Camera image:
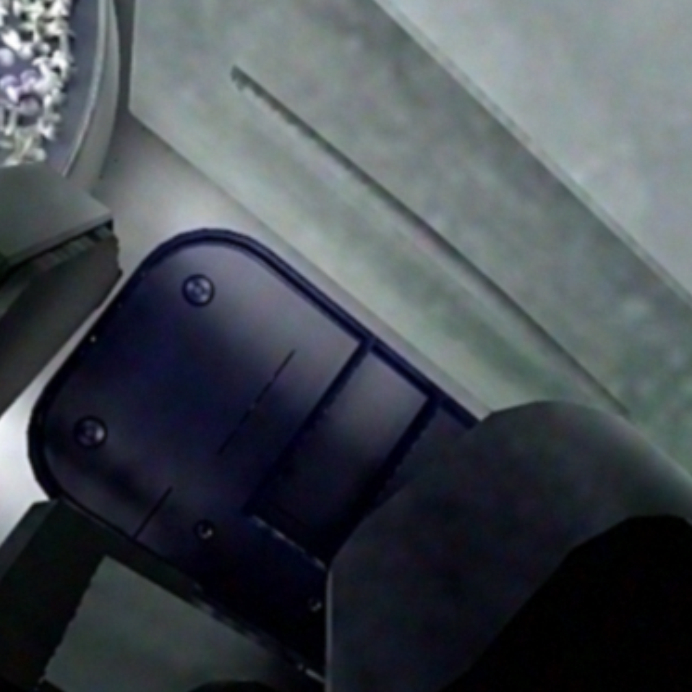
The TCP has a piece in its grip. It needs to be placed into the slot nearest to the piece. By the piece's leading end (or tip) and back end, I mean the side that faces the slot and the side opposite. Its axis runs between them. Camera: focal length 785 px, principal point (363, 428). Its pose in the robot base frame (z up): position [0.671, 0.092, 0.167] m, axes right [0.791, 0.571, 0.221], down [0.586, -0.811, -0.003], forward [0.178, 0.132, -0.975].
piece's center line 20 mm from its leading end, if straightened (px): (320, 482)
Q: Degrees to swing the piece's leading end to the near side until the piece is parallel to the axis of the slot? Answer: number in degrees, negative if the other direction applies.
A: 1
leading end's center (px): (406, 361)
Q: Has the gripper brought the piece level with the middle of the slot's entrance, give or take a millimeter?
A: no
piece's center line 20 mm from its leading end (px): (321, 483)
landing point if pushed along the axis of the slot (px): (457, 288)
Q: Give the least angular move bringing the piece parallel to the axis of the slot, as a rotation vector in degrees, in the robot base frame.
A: [1, 0, 0]
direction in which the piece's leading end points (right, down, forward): [0.56, -0.81, 0.14]
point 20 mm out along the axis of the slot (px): (366, 389)
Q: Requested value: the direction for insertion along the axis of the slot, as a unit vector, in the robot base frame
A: [0.00, 1.00, 0.00]
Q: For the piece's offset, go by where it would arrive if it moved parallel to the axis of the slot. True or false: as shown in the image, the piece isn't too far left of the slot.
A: True
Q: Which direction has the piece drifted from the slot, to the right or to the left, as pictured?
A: It has drifted to the right.
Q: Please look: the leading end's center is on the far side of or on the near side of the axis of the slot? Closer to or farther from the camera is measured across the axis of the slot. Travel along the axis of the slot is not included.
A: far side
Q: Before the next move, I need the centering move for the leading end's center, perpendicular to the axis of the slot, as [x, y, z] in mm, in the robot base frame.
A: [-3.2, 0.0, 6.2]
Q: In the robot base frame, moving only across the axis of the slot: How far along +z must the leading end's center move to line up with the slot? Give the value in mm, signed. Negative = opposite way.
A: 6.2
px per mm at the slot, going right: 7.8
